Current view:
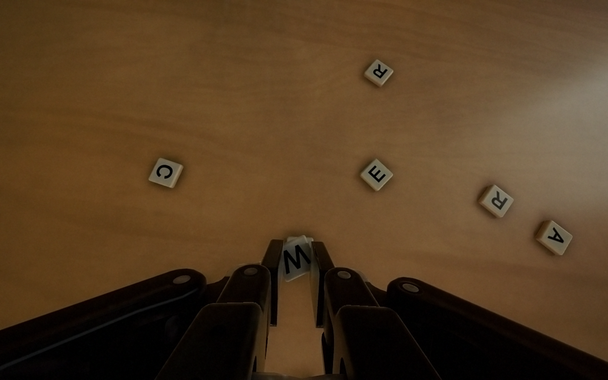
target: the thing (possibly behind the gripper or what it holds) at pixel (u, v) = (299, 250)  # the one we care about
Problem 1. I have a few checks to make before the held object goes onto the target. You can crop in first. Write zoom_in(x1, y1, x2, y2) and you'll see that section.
zoom_in(270, 200, 370, 300)
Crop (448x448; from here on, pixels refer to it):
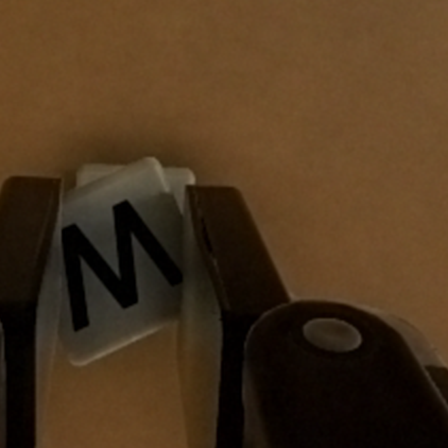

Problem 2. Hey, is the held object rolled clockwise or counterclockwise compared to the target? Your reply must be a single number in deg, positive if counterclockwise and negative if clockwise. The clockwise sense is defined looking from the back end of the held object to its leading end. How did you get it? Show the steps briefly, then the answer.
Across its leading end, its midline runs from (43, 288) to (184, 224)
Matched to the target, that would run from (38, 252) to (191, 259)
So it's rolled about 26° counterclockwise
Answer: 26

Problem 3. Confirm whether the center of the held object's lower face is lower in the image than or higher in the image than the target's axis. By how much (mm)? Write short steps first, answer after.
Leading end at (114, 255), target at (133, 227)
Gap along the axis ≈ 30.8 mm
Pushed straight on, it lands at (117, 230)
Its miss has a component of 2.4 px down in the image
Scale that way ≈ 6.64 px/mm
Offset = 2.4 / 6.64 = 0.4 mm
Answer: Lower, 0.4 mm

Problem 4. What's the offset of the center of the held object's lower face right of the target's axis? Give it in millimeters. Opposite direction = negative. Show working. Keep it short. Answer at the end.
Leading end at (114, 255), target at (133, 227)
Gap along the axis ≈ 30.8 mm
Pushed straight on, it lands at (117, 230)
Its miss has a component of 15.8 px left
Scale that way ≈ 6.38 px/mm
Offset = 15.8 / 6.38 = 2.5 mm
Answer: -2.5

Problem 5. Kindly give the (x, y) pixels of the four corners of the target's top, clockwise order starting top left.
(76, 163), (195, 168), (191, 294), (69, 288)

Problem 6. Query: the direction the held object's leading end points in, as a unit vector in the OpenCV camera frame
[-0.05, 0.21, 0.98]

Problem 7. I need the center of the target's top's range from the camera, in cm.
14.7 cm
